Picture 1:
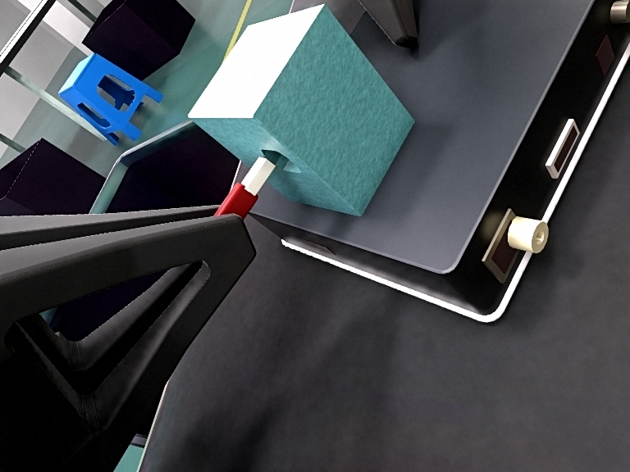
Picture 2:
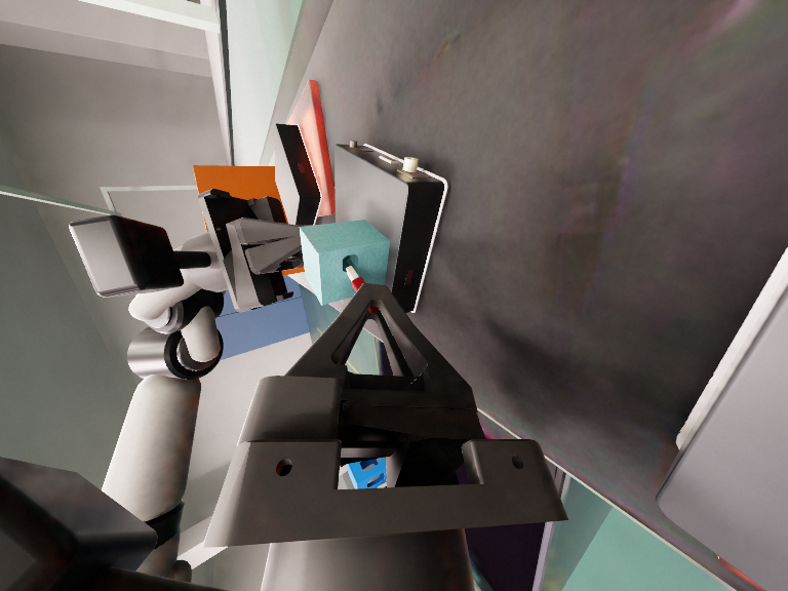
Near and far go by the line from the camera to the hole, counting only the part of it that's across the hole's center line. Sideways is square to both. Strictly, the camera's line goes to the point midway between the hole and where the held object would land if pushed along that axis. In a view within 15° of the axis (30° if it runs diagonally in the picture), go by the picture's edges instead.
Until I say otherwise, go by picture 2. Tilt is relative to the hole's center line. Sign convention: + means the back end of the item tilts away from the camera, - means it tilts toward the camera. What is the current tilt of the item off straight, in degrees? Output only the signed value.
+9

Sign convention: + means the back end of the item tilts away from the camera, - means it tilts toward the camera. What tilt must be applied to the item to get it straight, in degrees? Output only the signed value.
-9

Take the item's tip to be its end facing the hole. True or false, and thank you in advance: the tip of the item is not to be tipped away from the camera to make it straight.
False

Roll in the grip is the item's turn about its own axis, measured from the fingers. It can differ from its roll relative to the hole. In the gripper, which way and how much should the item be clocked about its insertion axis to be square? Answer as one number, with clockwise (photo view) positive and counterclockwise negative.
14°

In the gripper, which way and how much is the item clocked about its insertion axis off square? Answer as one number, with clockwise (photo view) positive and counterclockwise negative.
-14°

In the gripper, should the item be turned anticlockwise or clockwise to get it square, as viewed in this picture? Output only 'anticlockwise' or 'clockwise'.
clockwise

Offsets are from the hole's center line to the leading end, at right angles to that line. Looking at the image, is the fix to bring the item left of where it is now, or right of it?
The fix is to bring it right.

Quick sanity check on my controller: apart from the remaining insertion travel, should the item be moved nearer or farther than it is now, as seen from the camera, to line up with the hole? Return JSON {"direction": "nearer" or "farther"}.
{"direction": "nearer"}

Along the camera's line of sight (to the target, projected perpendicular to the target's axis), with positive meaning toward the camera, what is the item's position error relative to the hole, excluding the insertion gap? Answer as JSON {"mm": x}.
{"mm": -3}

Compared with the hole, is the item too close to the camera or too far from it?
Too far
